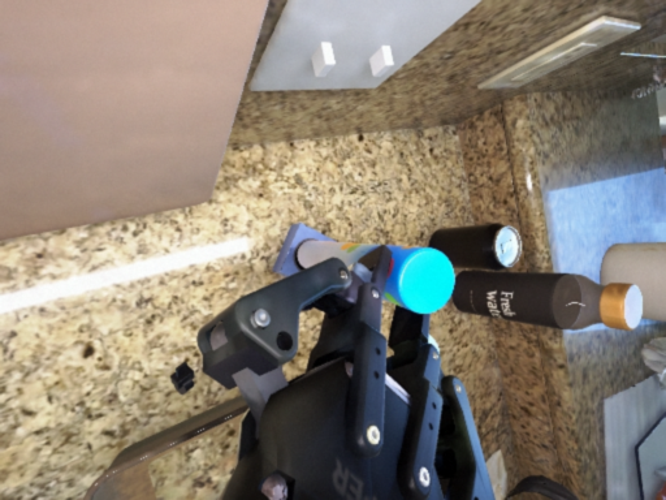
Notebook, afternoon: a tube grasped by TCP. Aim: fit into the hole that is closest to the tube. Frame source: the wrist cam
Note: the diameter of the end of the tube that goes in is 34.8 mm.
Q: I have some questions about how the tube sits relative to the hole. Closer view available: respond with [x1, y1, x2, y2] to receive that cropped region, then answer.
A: [260, 190, 400, 330]
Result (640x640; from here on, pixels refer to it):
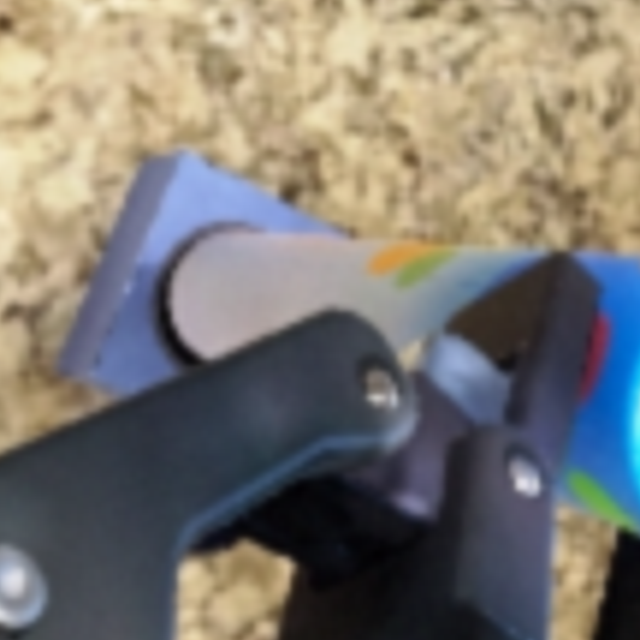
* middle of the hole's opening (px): (232, 306)
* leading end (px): (234, 297)
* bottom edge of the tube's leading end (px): (233, 364)
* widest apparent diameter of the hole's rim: 153 px
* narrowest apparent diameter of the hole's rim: 140 px
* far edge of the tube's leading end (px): (298, 297)
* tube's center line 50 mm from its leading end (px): (291, 309)
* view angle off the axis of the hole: 23.6°
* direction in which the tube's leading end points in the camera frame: [-0.32, -0.04, 0.95]
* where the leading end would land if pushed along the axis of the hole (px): (216, 297)
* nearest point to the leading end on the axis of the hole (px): (250, 306)
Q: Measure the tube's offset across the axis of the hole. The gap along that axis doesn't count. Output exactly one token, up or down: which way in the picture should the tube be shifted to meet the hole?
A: down
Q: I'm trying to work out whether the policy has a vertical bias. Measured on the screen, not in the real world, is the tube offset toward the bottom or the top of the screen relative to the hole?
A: Top
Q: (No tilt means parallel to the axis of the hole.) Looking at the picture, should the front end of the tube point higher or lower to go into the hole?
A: lower
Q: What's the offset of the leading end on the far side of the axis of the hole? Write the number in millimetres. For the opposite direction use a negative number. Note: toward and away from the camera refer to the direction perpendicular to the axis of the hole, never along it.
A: -4.6
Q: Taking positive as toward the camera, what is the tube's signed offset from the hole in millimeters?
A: +4.6 mm
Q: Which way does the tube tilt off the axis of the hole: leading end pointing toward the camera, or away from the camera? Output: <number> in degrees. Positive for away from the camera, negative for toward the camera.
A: 8.7
